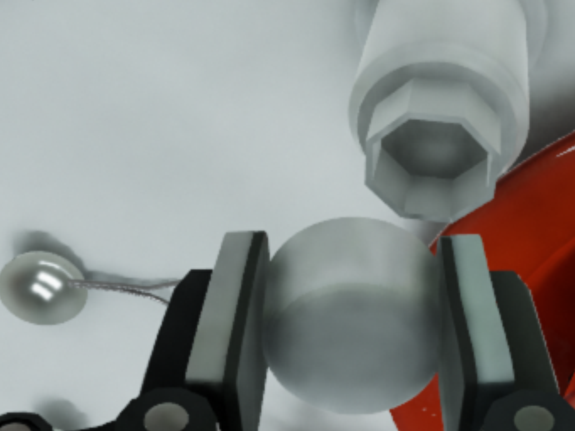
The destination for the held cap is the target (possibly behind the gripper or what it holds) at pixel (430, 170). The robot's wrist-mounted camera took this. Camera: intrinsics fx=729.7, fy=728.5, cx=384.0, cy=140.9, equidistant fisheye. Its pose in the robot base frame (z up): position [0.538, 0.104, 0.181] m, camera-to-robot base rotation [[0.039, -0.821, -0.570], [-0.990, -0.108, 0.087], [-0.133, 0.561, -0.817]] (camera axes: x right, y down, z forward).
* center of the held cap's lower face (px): x=354, y=297
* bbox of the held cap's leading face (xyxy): [262, 217, 445, 368]
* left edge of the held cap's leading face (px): x=262, y=286
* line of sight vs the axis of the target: 37°
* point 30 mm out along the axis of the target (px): x=414, y=286
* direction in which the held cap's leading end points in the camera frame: [-0.03, -0.36, 0.93]

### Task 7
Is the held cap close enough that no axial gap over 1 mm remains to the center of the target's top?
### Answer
no
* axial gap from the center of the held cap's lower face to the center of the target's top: 21.9 mm
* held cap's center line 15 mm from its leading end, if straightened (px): x=339, y=364
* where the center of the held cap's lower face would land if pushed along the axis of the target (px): x=372, y=217

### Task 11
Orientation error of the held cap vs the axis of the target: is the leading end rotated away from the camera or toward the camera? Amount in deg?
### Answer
away, 14°

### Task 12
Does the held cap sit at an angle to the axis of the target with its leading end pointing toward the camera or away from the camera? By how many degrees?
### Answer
away, 14°

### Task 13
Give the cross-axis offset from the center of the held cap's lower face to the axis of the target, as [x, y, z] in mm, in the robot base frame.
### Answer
[13.1, -10.6, 0.0]

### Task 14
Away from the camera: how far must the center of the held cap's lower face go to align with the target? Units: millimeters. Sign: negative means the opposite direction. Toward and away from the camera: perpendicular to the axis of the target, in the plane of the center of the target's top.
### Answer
-14.0

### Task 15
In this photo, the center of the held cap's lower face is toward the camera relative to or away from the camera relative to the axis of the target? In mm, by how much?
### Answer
away, 14.0 mm

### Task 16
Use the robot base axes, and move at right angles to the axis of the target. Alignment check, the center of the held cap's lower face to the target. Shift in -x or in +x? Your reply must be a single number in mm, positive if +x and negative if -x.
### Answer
13.1

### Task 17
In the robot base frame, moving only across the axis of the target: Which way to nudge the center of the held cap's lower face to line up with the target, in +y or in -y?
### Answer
-y

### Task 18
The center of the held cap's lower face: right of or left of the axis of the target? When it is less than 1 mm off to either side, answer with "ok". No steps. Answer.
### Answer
left

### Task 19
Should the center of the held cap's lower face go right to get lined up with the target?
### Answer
yes

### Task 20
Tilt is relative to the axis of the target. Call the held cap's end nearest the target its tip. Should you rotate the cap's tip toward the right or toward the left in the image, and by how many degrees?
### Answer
Toward the right, 7°

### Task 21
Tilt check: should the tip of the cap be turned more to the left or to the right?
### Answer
right
